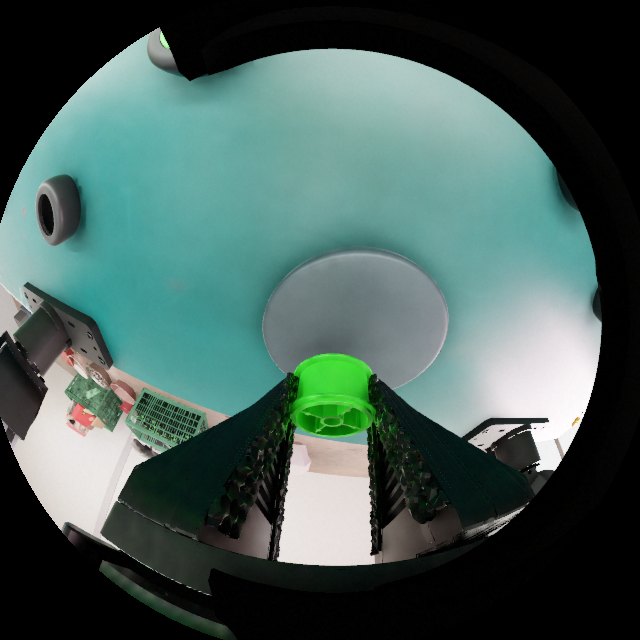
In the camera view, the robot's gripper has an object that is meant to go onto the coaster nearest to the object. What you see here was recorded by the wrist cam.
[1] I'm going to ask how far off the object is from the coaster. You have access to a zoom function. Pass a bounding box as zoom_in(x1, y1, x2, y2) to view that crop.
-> zoom_in(210, 180, 530, 500)
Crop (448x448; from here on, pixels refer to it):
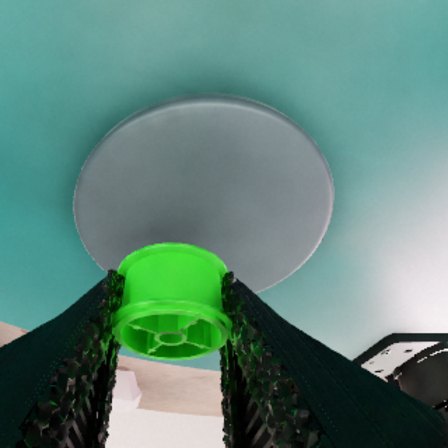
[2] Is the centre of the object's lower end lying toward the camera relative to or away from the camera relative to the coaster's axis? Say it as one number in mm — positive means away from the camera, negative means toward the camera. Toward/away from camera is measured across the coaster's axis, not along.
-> -5
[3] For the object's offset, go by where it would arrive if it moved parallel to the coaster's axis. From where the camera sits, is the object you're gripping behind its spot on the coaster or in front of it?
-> In front
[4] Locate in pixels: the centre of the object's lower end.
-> (173, 276)
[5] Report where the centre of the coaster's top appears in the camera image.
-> (206, 233)
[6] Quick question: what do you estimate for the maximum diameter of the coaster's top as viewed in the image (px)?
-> 206
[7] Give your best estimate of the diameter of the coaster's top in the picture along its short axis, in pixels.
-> 155
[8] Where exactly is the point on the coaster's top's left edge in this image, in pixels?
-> (104, 236)
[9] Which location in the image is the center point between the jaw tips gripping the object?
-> (171, 289)
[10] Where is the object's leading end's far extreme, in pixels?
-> (175, 305)
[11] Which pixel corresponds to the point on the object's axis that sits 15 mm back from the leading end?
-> (171, 318)
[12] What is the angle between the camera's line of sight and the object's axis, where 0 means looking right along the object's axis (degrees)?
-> 53
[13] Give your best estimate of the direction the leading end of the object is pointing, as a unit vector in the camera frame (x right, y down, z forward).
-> [0.07, -0.62, 0.78]
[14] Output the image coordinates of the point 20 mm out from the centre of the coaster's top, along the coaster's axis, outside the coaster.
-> (210, 274)
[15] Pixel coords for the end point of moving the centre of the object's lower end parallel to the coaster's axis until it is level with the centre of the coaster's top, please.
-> (174, 224)
